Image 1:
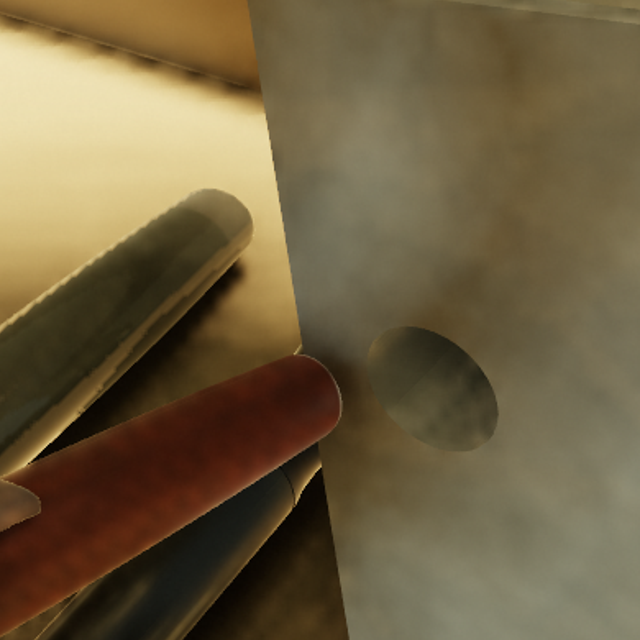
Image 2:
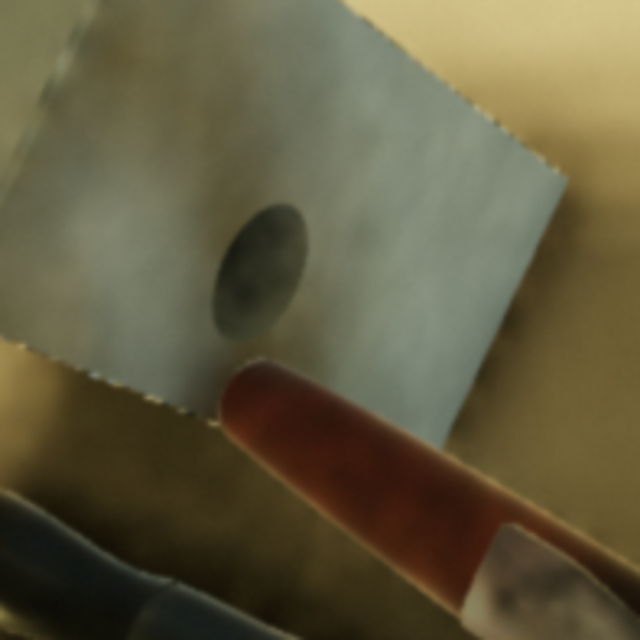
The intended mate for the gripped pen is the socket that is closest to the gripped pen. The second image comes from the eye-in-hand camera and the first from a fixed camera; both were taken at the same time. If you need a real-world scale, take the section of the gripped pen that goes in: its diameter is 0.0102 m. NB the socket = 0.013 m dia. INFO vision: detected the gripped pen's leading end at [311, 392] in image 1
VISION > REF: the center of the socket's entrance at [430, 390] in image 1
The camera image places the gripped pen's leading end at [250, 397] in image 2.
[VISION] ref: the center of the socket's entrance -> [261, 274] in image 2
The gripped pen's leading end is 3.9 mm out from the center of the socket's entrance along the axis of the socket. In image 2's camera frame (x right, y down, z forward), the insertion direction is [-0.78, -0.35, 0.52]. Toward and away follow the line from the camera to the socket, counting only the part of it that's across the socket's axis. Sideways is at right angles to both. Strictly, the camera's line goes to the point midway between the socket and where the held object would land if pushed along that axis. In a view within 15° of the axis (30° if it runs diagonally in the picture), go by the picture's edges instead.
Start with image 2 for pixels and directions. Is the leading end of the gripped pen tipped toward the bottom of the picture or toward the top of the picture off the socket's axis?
Up
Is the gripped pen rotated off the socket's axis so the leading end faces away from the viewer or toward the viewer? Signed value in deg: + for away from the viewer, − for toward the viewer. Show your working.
If it were straight, the gripped pen would be seen about 59° from end-on
It's seen about 46° from end-on
Its tail end leans 59 - 46 = 13° toward the viewer, so its leading end points away from the viewer
Answer: 13
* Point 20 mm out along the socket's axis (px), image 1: [298, 529]
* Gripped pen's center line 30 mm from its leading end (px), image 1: [59, 525]
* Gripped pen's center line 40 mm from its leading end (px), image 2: [576, 613]
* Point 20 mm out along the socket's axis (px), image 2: [448, 360]
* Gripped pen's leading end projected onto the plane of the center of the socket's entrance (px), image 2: [216, 380]
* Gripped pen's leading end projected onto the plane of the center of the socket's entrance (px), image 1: [335, 369]
